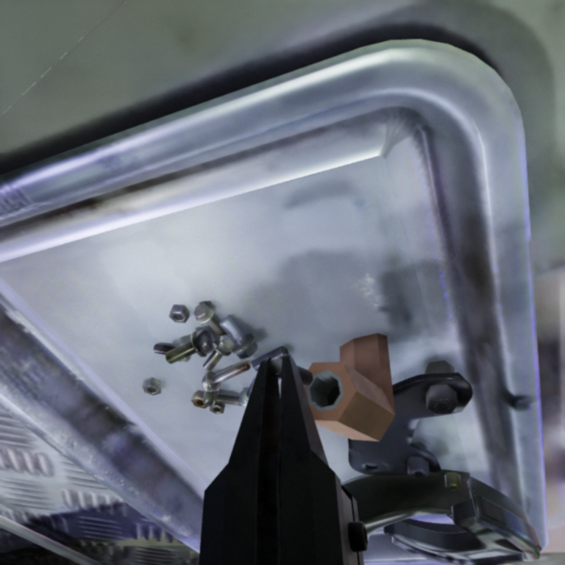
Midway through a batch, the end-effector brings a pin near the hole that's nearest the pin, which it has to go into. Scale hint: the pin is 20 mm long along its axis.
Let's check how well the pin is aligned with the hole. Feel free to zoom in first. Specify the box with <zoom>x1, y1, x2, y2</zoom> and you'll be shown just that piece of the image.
<zoom>230, 330, 360, 460</zoom>
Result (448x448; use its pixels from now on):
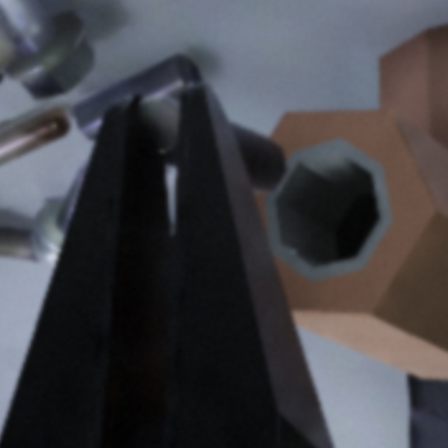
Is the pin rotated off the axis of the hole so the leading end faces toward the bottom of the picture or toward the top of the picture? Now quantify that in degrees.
4° up
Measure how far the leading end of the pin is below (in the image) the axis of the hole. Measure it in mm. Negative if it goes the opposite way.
-0.4
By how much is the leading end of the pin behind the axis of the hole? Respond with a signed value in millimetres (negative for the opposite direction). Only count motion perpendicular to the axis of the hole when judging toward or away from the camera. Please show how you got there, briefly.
Leading end at [261, 165], hole at [326, 208]
Gap along the axis ≈ 4.9 mm
Pushed straight in, it lands at [288, 180]
Its miss has a component of 47.3 px away from the viewer
Scale that way ≈ 10.43 px/mm
Offset = 47.3 / 10.43 = 4.5 mm
So: 4.5
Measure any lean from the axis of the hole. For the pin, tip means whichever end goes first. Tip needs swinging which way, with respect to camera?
Toward the camera.
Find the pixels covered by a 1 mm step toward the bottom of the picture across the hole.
12.1
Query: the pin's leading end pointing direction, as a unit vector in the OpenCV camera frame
[0.43, 0.31, 0.85]
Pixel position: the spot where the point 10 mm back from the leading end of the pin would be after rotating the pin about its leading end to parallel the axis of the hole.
[203, 132]
